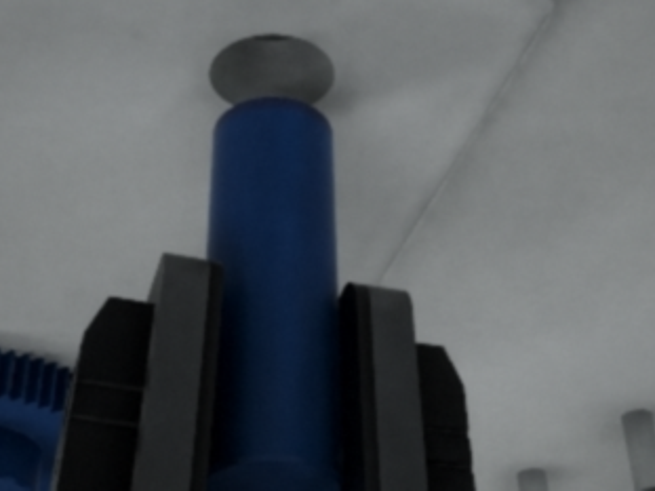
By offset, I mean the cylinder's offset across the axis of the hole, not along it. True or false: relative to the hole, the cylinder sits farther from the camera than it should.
True
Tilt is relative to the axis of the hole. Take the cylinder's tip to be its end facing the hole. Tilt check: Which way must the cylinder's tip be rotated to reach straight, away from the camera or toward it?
The tip must be rotated 4° toward the camera.
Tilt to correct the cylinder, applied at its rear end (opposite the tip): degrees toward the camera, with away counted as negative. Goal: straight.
-4°
